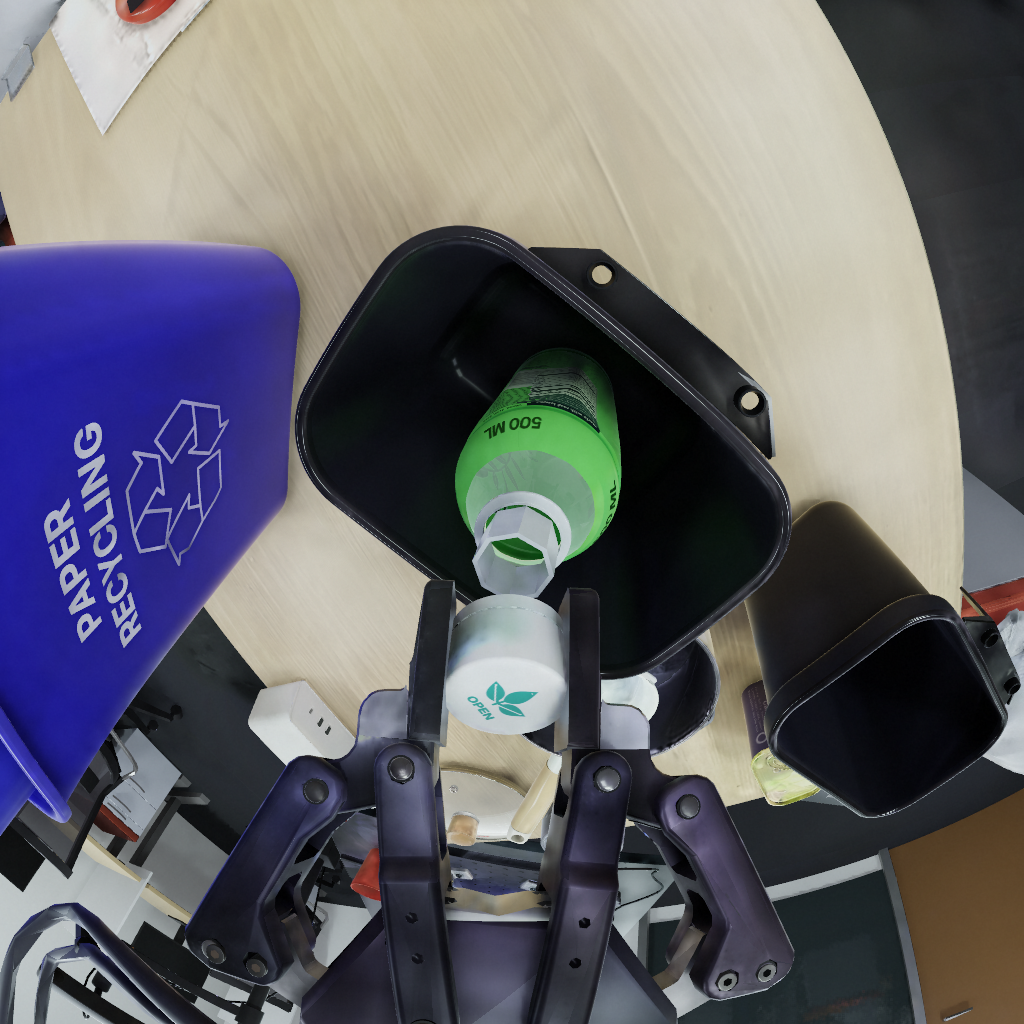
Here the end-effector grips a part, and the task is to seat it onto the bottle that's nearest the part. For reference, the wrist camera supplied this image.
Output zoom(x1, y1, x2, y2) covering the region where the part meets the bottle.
zoom(390, 450, 650, 710)
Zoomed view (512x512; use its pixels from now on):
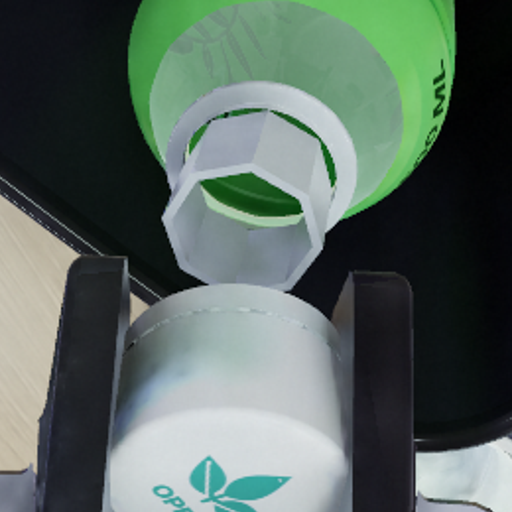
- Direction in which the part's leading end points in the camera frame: [0.01, -0.54, 0.84]
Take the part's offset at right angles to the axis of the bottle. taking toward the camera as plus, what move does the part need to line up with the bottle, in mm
+2 mm
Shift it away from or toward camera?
Toward
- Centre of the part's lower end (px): (232, 367)
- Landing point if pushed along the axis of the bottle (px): (262, 250)
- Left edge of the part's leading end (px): (118, 348)
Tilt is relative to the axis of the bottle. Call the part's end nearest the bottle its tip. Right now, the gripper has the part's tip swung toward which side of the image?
Left
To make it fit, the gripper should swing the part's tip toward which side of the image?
Right
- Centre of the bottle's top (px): (241, 233)
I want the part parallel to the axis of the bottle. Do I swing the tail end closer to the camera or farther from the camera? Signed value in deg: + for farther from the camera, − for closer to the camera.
-4
